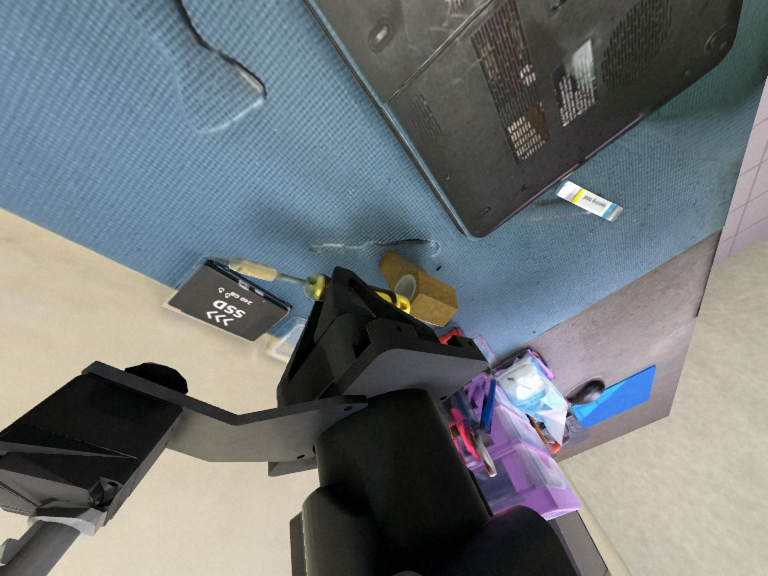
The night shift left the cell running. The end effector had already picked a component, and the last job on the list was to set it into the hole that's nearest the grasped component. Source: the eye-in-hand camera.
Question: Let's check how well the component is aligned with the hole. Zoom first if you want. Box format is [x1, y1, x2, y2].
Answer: [340, 240, 460, 360]
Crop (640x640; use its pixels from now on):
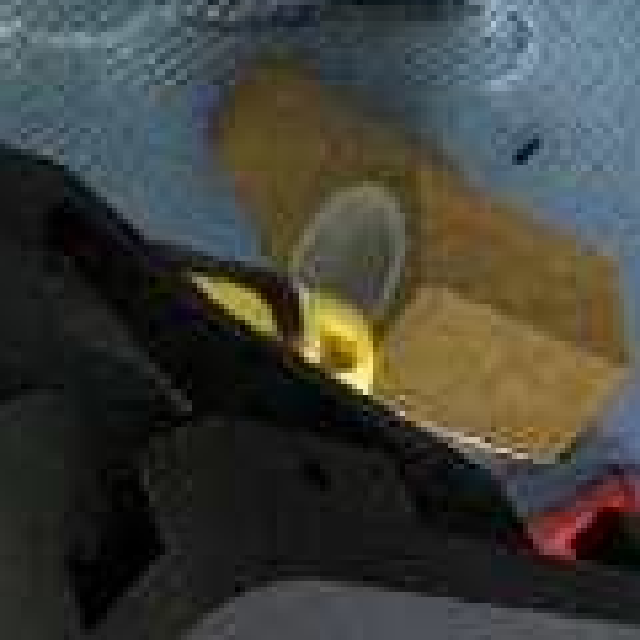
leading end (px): (349, 371)
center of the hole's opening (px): (342, 270)
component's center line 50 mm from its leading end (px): (89, 305)
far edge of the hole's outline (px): (302, 257)
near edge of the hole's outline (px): (386, 285)
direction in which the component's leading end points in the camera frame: [0.78, 0.23, 0.58]
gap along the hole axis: 2.8 mm
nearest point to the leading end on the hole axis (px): (329, 265)
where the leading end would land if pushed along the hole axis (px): (363, 376)
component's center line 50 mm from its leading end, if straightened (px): (83, 271)
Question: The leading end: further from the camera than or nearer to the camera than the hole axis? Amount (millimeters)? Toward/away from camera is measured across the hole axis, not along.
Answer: nearer, 16.9 mm
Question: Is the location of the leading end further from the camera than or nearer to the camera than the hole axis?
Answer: nearer
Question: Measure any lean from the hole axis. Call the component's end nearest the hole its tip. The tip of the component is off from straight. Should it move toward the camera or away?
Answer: toward
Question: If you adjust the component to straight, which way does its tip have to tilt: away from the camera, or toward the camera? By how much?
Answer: Toward the camera, 6 degrees
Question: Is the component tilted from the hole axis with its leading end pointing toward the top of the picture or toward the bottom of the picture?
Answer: up
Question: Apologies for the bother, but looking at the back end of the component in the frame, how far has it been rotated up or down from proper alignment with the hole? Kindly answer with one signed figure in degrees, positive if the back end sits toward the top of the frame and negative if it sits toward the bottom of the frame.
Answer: -4°
